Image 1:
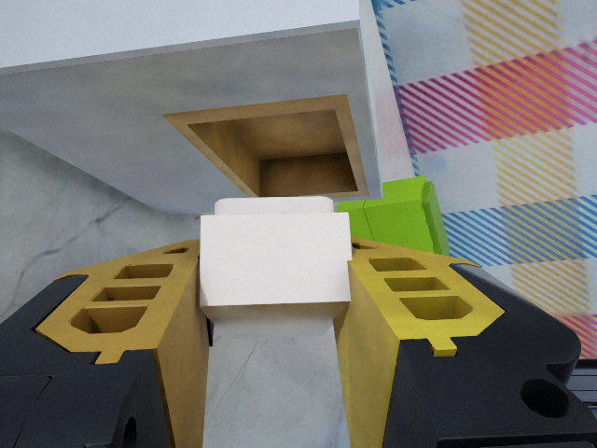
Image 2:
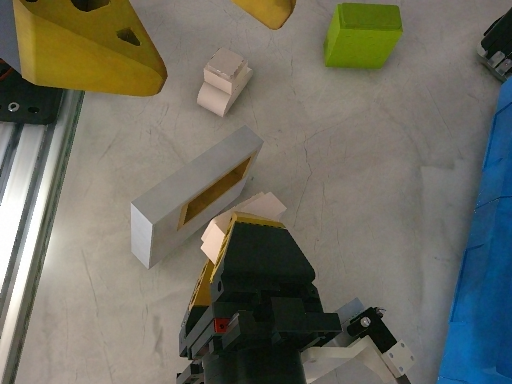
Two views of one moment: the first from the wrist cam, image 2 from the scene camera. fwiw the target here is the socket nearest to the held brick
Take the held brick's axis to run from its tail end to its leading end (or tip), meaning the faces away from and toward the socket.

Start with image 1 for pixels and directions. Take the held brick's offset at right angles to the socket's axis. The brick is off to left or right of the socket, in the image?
Left
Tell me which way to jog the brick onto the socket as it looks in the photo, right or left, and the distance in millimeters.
Right, 4.8 millimeters
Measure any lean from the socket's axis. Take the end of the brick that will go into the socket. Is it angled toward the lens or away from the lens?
Away from the lens
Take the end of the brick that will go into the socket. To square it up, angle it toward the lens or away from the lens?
Toward the lens
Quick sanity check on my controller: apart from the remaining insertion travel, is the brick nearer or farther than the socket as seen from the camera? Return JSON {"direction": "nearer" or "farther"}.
{"direction": "nearer"}
